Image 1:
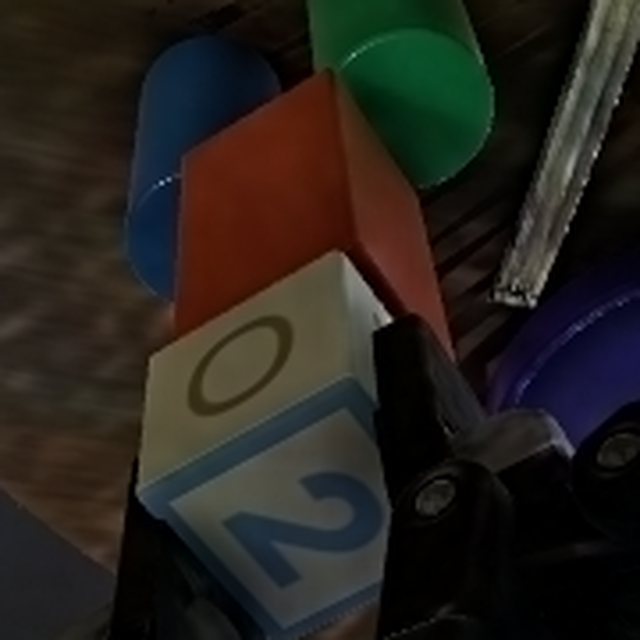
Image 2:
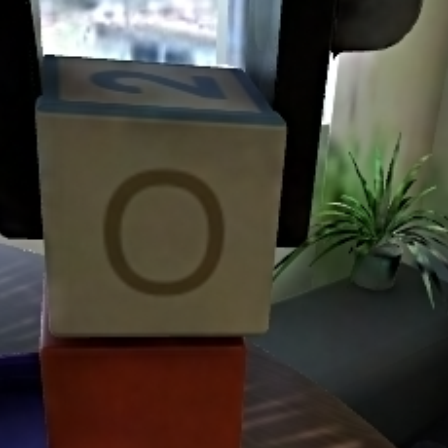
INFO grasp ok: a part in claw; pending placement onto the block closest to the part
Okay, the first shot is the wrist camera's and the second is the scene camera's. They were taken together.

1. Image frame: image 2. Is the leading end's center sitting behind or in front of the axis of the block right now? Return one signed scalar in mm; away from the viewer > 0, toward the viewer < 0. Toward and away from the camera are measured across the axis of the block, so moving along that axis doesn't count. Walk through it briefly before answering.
Image 2: leading end at (153, 294), block at (140, 303)
Image 1: leading end at (304, 379), block at (319, 370)
Let g be the gap along the axis, d the offset away from image 2's camera, and s the offset to the right in image 2
s ≈ 2.0 mm
In image 2 it looks 1.4 mm out along the axis: 0.91 g + 0.42 d = 1.4
In image 1 it looks 1.1 mm out along the axis: 0.55 g + 0.76 d + 0.34 s = 1.1
Solving: g = 1.9 mm, d = -0.8 mm
Answer: -0.8

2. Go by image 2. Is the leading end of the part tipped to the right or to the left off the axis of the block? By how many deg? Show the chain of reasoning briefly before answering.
Leading end at (153, 294)
30 mm back along its center line: (155, 87)
If it were straight, that would be at (152, 87)
The difference has a component of 2.6 px to the right
At about 7.57 px/mm, that's 2.6 / 7.57 = 0.3 mm
Its rear end leans asin(0.3 / 30) = 1° that way, so its leading end points to the left
Answer: 1° left

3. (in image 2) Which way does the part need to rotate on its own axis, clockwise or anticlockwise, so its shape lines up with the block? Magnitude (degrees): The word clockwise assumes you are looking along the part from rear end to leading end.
1° clockwise

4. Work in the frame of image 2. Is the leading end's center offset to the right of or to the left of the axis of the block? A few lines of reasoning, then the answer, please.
Leading end at (153, 294), block at (140, 303)
Gap along the axis ≈ 2.0 mm
Pushed straight on, it lands at (153, 306)
Its miss has a component of 13.0 px to the right
Scale that way ≈ 6.53 px/mm
Offset = 13.0 / 6.53 = 2.0 mm
Answer: right
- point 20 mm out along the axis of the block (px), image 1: (327, 458)
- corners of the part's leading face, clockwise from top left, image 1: (145, 354), (339, 242), (457, 403), (272, 502)
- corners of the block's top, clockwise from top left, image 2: (43, 265), (221, 266), (249, 347), (38, 349)
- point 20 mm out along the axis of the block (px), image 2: (138, 174)
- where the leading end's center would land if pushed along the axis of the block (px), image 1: (303, 371)
